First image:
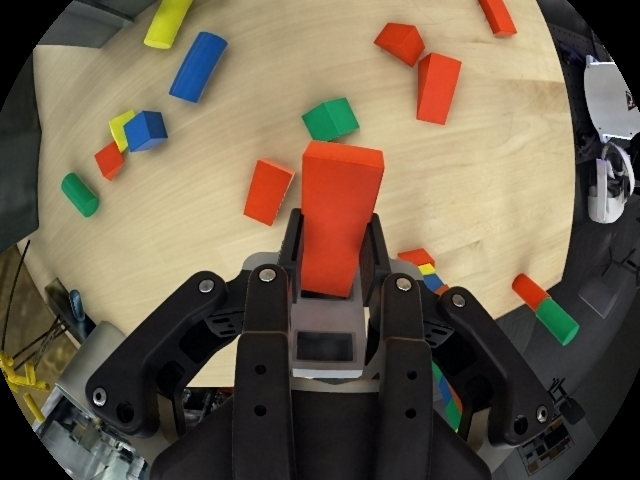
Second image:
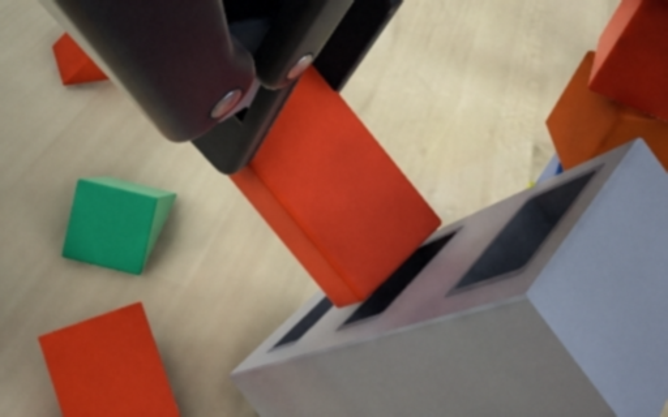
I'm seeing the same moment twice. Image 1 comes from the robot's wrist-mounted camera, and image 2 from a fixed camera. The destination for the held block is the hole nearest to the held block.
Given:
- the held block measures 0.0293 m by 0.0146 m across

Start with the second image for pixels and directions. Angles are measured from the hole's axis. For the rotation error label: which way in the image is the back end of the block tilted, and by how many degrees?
Left, 2°
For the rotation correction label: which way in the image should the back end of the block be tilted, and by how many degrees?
Right, 2°
